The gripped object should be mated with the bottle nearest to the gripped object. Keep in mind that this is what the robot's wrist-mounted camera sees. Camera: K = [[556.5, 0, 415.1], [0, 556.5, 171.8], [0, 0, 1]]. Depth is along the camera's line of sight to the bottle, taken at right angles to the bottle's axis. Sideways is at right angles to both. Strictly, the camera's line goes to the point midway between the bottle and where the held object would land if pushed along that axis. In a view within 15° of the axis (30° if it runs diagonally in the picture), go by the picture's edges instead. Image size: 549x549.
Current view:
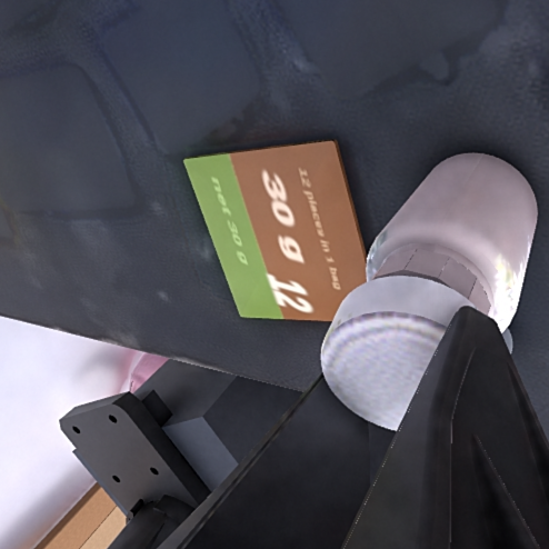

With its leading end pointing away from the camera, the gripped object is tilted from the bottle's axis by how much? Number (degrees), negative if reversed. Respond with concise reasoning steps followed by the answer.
Leading end at (413, 334)
10 mm back along its center line: (405, 367)
If it were straight, that would be at (399, 364)
The difference has a component of 0.2 px further from the camera
At about 3.26 px/mm, that's 0.2 / 3.26 = 0.1 mm
Its back end leans asin(0.1 / 10) = 1° that way, so its leading end points nearer to the camera
Final answer: -1
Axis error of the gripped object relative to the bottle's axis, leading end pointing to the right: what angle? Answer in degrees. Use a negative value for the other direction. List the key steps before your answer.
Leading end at (413, 334)
10 mm back along its center line: (405, 367)
If it were straight, that would be at (399, 364)
The difference has a component of 7.4 px to the right
At about 4.61 px/mm, that's 7.4 / 4.61 = 1.6 mm
Its back end leans asin(1.6 / 10) = 9° that way, so its leading end points to the left
Final answer: -9
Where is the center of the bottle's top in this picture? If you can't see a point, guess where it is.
(417, 327)
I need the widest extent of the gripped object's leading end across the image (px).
159 px
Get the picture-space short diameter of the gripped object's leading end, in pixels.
114 px
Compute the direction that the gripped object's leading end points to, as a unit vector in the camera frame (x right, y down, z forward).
[0.18, -0.46, 0.87]
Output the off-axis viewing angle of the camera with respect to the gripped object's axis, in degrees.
45°
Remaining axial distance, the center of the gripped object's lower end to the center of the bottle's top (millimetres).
3.1 mm
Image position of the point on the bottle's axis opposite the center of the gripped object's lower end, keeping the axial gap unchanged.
(413, 335)
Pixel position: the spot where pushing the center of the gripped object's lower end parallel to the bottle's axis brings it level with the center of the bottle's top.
(418, 326)
